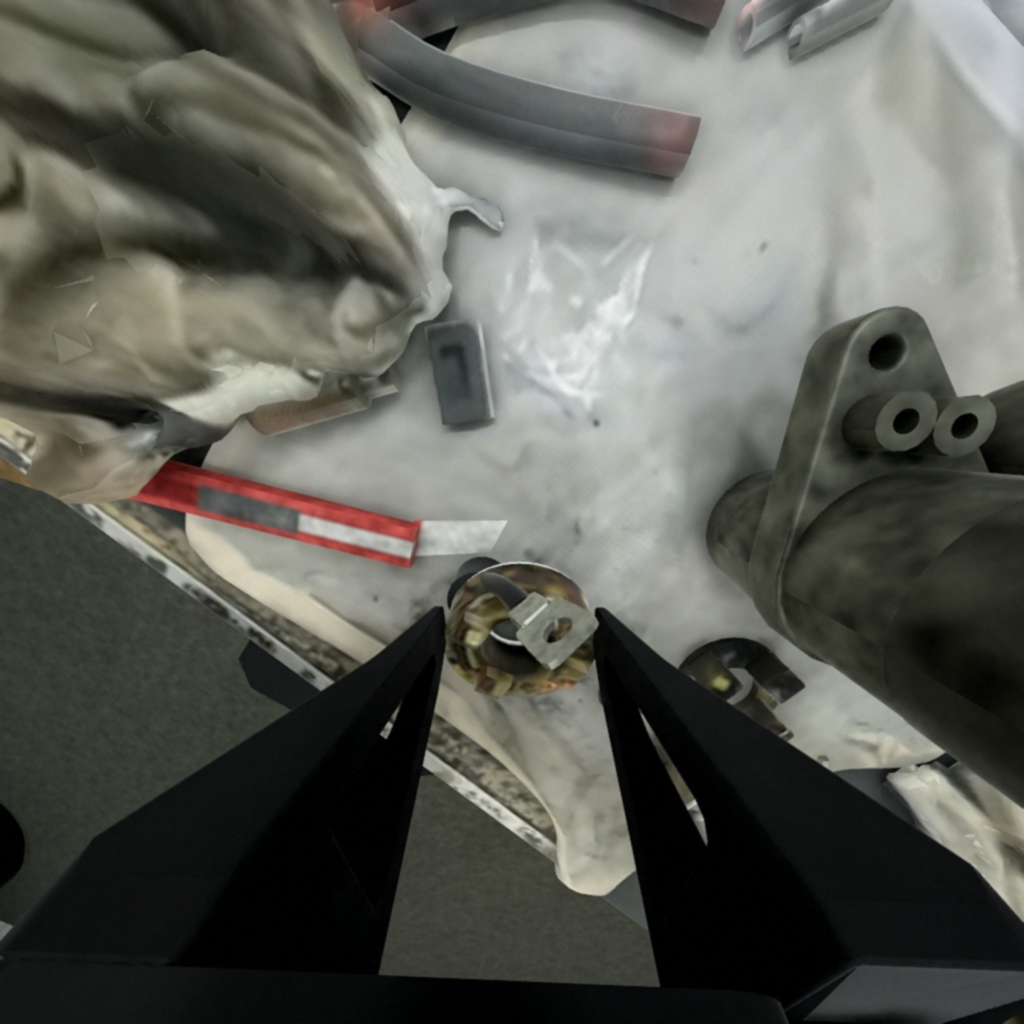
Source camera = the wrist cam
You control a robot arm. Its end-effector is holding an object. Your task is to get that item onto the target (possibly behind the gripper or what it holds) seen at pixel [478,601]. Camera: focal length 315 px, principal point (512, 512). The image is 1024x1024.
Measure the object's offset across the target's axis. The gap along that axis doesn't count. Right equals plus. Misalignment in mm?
17.4 mm

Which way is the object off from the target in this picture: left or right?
right

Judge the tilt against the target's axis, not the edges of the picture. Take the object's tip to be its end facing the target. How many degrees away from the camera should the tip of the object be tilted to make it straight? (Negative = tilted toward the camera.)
13°

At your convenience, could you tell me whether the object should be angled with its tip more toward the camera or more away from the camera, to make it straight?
Away

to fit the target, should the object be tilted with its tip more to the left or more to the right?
right

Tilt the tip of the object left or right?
Right
